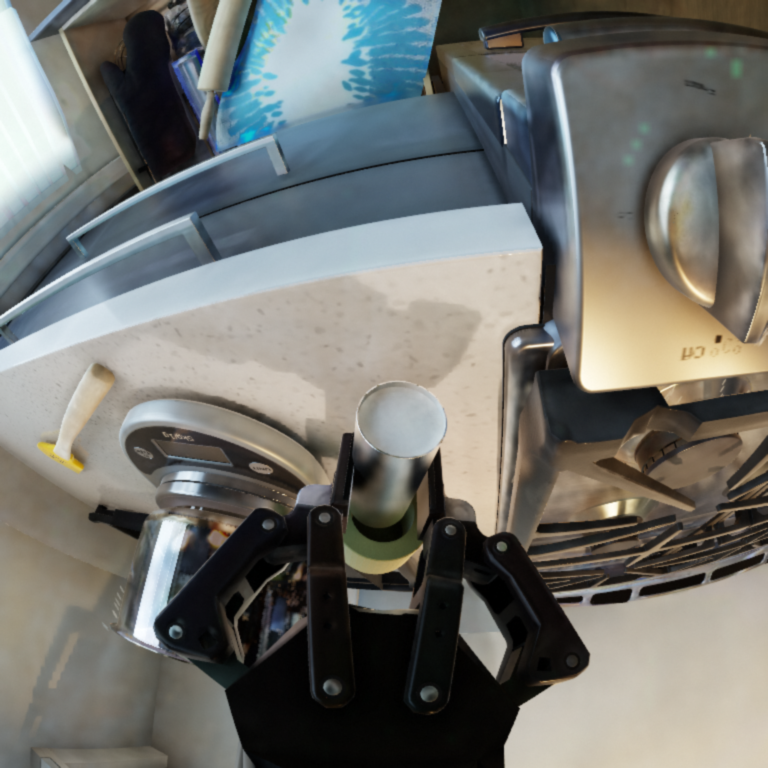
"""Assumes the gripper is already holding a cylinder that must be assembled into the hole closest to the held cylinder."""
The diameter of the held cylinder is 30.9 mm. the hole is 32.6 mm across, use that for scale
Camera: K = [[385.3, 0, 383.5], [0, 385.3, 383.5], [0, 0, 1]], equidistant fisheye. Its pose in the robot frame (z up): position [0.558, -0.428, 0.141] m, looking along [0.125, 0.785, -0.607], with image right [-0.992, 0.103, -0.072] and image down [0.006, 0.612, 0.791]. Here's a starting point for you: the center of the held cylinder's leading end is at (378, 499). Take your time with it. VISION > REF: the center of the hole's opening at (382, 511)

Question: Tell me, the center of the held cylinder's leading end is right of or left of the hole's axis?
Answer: Left
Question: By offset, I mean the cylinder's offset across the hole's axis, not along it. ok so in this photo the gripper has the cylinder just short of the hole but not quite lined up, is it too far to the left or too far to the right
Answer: too far to the left
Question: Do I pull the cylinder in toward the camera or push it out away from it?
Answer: Pull it in toward the camera, 4.9 mm.
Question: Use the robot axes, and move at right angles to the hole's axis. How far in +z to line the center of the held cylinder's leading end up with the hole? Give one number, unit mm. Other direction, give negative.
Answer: 5.8
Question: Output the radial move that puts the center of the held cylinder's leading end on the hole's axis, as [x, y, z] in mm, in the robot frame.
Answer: [-3.1, 0.7, 5.8]
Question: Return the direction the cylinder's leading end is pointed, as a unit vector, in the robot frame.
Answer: [0.22, 0.98, 0.01]
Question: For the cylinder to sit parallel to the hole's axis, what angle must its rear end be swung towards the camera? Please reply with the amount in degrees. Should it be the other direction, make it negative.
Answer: 0
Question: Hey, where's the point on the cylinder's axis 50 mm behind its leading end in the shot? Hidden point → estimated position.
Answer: (391, 456)
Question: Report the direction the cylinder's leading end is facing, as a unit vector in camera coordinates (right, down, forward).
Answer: [-0.12, 0.60, 0.79]
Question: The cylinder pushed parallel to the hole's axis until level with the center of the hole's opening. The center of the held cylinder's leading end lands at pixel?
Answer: (377, 500)
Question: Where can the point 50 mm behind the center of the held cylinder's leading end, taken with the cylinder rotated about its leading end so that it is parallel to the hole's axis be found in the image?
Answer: (391, 457)
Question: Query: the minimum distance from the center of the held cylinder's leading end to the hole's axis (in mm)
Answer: 6.6 mm
